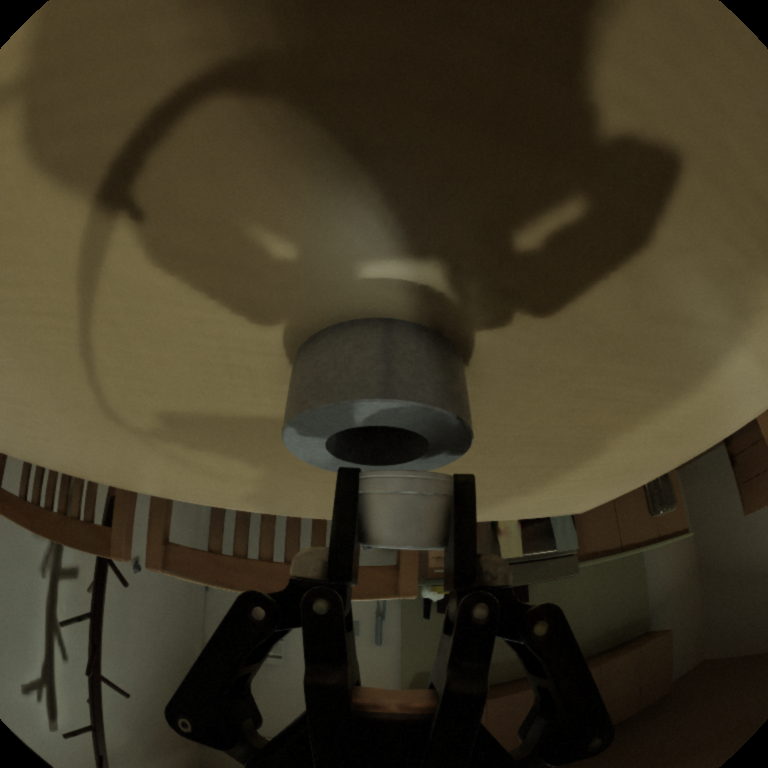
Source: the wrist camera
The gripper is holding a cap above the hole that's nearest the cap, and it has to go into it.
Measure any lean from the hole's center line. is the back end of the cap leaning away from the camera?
yes

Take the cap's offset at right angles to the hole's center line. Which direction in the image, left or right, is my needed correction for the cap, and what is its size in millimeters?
Left, 10 mm

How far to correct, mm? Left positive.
10 mm

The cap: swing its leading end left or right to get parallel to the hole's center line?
Left
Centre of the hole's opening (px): (377, 448)
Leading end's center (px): (406, 477)
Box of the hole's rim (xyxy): [325, 425, 429, 465]
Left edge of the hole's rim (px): (326, 448)
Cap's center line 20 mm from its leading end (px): (403, 536)
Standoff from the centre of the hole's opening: 1.0 cm
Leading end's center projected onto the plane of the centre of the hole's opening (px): (405, 448)
